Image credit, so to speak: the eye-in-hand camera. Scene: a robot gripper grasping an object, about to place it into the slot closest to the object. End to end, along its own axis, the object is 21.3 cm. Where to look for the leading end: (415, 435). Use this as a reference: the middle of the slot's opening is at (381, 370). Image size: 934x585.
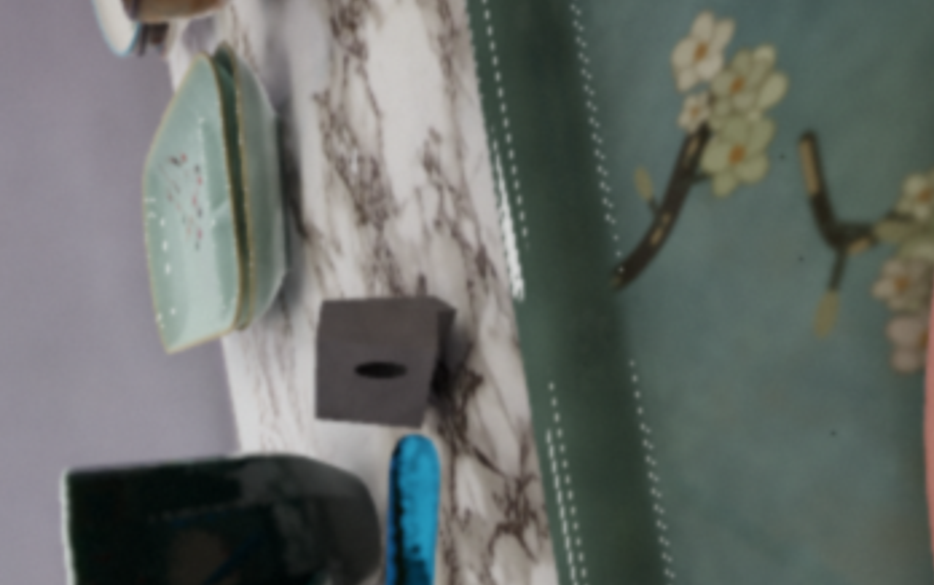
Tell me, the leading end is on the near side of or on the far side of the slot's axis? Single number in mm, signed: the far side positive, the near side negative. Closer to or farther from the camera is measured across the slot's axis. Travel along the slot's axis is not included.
-1
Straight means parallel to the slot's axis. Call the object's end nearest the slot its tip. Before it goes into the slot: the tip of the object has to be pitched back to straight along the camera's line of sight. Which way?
Toward the lens
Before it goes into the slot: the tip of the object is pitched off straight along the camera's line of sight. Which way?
Away from the lens
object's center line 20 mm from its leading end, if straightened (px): (414, 502)
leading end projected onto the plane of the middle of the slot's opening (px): (416, 369)
